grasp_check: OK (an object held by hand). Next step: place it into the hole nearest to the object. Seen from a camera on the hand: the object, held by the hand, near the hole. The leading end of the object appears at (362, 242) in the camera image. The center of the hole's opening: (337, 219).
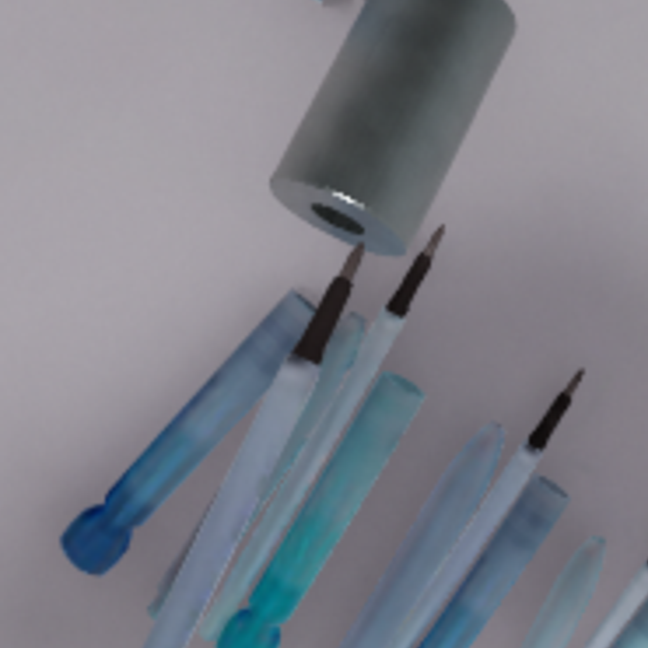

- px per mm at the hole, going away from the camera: 1.7
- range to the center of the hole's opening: 14.4 cm
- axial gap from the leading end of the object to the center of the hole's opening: 1.7 mm
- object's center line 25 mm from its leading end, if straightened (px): (287, 389)
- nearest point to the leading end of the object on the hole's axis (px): (332, 228)

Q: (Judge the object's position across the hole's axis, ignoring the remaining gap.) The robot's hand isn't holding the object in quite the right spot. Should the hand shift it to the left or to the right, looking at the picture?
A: It should shift it to the left.

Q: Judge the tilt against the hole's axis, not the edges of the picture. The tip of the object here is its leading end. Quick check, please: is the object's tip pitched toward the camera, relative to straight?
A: No

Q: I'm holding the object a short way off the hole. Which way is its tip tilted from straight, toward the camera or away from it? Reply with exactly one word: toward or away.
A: away
